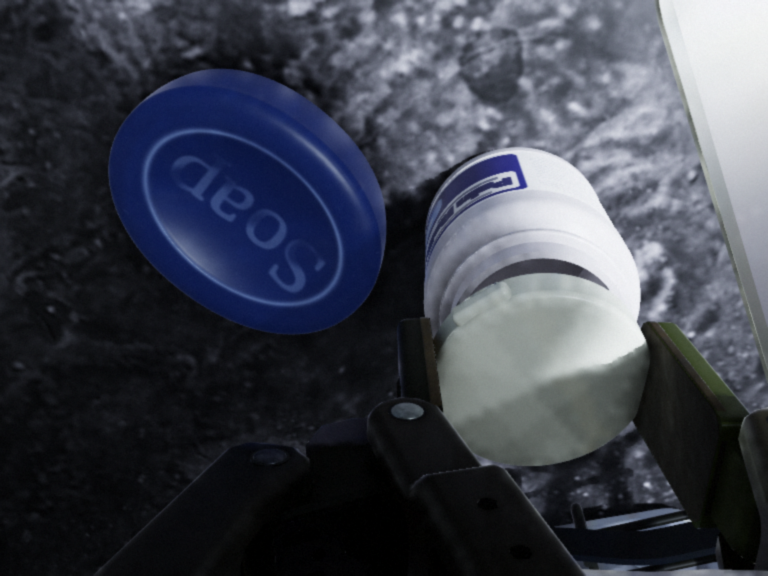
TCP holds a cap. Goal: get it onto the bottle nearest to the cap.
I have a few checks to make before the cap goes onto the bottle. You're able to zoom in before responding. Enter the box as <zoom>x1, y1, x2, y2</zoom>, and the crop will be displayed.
<zoom>370, 170, 710, 510</zoom>
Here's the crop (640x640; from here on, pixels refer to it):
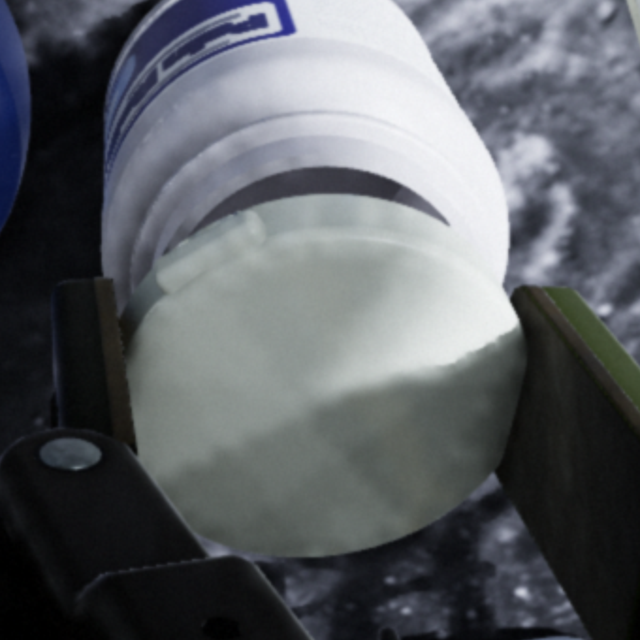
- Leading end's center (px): (309, 363)
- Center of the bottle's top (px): (318, 309)
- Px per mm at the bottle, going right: 9.1
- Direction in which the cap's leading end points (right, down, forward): [-0.01, -0.54, 0.84]
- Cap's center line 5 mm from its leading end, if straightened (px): (314, 386)
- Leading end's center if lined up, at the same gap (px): (326, 339)
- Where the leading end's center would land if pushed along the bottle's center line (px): (301, 331)
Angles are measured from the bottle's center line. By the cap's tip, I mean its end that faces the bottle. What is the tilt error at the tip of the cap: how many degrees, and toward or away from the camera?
9.3° toward the camera
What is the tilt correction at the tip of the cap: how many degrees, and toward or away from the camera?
9.3° away from the camera
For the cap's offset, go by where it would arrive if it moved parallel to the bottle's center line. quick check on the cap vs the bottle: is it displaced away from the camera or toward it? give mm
away from the camera, 2.3 mm
